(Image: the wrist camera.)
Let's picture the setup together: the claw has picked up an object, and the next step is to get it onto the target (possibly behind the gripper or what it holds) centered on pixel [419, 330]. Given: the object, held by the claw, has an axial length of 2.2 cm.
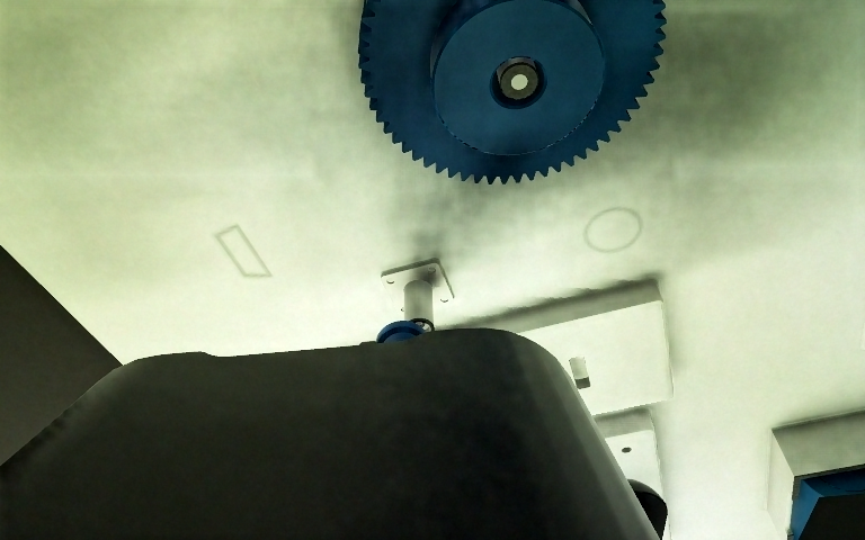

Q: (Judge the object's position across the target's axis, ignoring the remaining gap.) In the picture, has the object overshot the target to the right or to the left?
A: It has overshot to the left.
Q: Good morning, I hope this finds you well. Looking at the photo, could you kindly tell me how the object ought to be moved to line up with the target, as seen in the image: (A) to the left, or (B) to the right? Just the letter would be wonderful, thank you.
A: B
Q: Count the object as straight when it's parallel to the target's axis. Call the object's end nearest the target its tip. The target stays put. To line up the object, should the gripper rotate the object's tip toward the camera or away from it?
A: Rotate the tip 20° toward the camera.
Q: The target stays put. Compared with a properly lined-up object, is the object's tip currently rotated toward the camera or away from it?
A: The tip is rotated 20° away from the camera.
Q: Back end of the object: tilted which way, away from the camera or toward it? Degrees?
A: Toward the camera, 20°
